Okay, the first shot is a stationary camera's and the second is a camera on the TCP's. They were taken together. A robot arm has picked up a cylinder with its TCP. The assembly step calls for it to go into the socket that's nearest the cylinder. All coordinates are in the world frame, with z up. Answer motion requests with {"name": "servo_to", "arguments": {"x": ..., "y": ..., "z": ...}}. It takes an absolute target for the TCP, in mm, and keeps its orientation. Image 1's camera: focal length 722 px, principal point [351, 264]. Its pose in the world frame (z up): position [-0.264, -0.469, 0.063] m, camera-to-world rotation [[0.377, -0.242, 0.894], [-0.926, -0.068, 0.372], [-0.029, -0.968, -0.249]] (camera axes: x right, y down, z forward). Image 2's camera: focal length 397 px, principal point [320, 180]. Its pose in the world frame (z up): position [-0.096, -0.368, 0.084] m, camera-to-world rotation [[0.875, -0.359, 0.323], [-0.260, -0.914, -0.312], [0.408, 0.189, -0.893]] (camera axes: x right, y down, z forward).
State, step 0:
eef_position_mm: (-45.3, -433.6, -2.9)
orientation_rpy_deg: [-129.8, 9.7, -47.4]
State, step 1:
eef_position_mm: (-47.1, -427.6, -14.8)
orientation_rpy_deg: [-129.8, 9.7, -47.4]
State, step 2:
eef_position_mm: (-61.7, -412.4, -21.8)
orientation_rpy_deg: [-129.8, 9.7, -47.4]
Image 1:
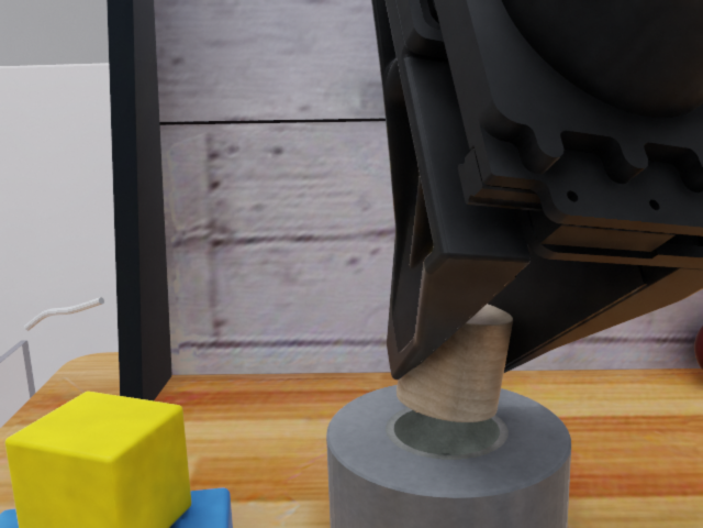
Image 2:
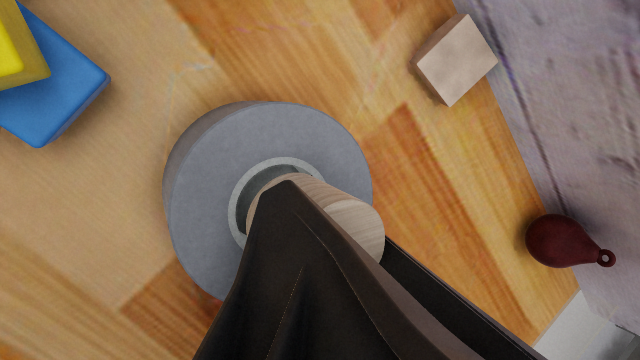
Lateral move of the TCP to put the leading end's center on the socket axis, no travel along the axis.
{"name": "servo_to", "arguments": {"x": -61.3, "y": -412.5, "z": -21.8}}

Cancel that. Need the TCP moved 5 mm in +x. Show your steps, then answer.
Now at (-61.7, -412.4, -21.8)
Move by (5.0, 0.0, 0.0)
x: -61.7 + 5.0 = -56.7
y: -412.4 + 0.0 = -412.4
z: -21.8 + 0.0 = -21.8
=> {"name": "servo_to", "arguments": {"x": -56.7, "y": -412.4, "z": -21.8}}
